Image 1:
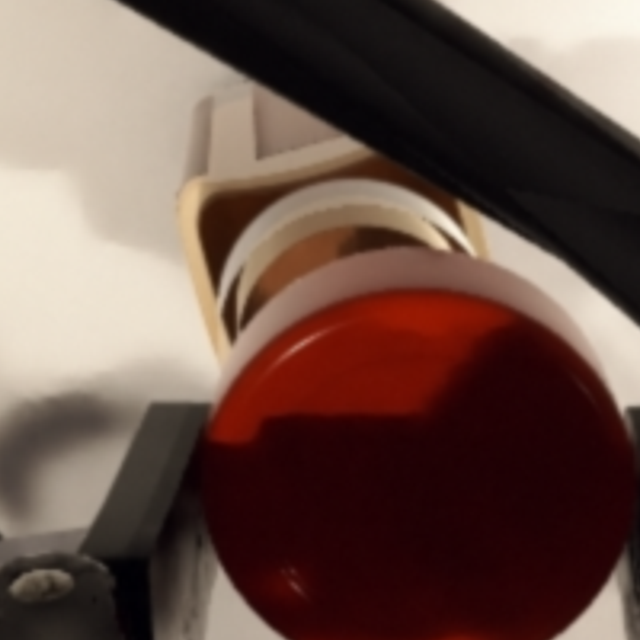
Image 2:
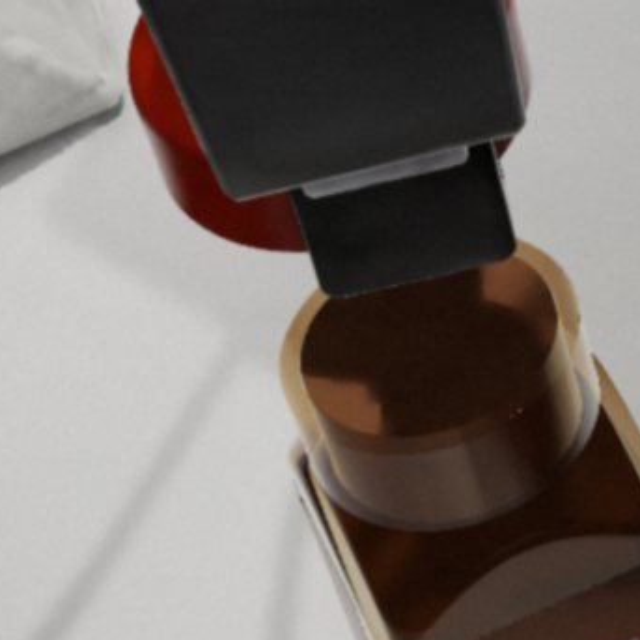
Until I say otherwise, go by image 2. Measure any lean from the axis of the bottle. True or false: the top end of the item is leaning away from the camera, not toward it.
False

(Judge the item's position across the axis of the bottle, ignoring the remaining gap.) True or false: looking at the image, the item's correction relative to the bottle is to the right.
True

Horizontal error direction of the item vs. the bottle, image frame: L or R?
L

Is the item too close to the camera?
No.
